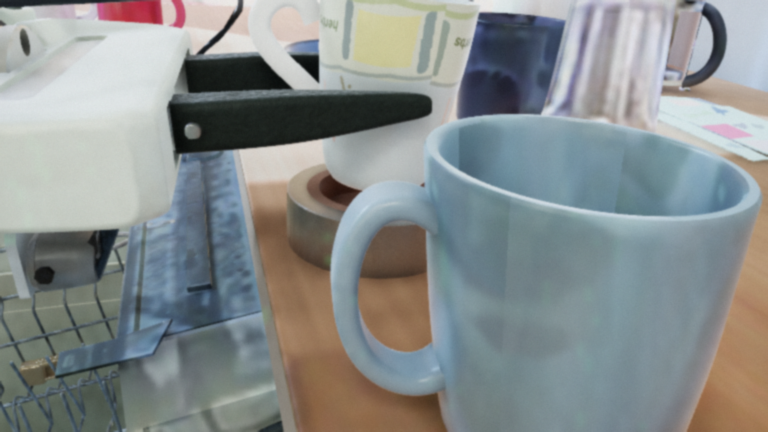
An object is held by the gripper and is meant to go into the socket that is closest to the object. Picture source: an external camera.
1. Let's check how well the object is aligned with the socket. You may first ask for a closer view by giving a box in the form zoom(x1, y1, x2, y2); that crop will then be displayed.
zoom(250, 0, 540, 290)
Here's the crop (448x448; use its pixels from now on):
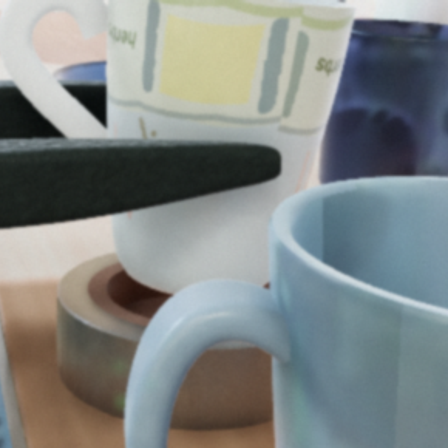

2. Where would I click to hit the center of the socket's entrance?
(193, 290)

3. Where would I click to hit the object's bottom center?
(193, 273)

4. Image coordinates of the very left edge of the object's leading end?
(121, 263)

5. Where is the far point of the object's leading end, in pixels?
(195, 250)

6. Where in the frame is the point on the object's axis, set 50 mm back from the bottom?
(215, 119)

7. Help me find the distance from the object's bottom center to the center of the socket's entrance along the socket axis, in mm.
6 mm

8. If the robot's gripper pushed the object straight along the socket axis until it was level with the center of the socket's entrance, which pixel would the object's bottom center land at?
(192, 289)

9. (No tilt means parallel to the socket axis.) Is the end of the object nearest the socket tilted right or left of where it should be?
left

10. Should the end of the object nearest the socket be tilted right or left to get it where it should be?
right

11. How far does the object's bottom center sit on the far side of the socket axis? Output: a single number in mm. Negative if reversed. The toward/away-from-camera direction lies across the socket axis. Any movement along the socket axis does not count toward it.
0

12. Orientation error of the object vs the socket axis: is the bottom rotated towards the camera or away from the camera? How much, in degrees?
Towards, 1 degree

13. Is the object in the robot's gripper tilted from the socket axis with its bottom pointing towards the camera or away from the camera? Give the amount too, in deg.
Towards, 1 degree

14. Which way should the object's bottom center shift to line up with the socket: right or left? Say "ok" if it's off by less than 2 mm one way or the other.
ok
